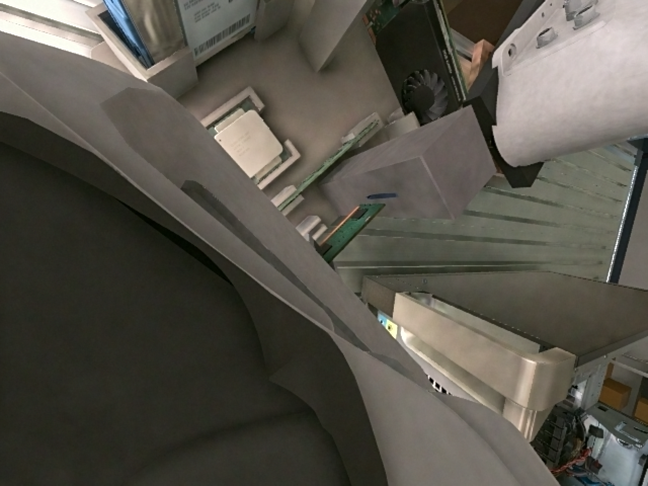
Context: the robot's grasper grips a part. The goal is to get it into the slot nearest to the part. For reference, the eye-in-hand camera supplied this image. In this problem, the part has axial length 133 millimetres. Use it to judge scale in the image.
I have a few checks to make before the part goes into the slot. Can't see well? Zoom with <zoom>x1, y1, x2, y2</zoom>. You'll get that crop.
<zoom>300, 150, 430, 280</zoom>
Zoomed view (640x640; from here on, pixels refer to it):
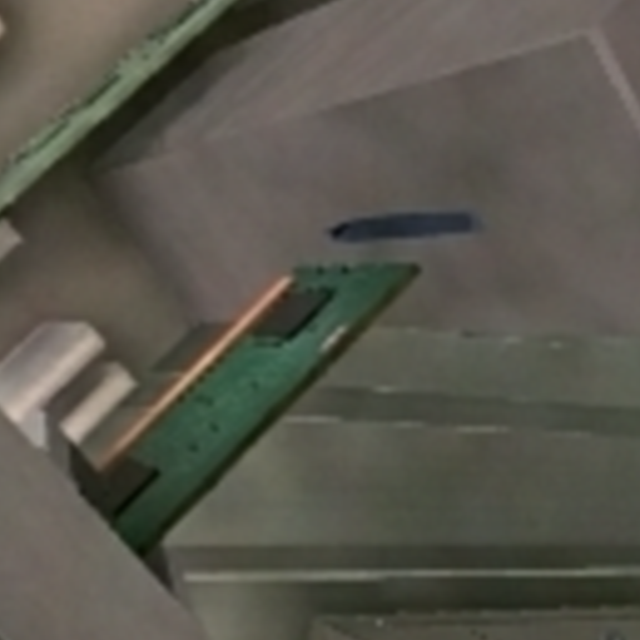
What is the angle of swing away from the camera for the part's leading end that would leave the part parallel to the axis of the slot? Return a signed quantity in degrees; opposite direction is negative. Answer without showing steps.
1
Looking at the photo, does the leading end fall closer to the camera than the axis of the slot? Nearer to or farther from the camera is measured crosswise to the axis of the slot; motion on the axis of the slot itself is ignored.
No
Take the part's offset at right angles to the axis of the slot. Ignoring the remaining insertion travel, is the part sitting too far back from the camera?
Yes.
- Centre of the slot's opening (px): [394, 227]
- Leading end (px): [354, 267]
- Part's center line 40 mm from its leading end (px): [166, 457]
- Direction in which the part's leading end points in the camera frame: [0.69, -0.70, 0.18]
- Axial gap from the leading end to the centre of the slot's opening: 5 mm
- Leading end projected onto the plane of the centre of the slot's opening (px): [375, 246]
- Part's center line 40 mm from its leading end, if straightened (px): [167, 456]
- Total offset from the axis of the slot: 8 mm
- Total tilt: 1 degree
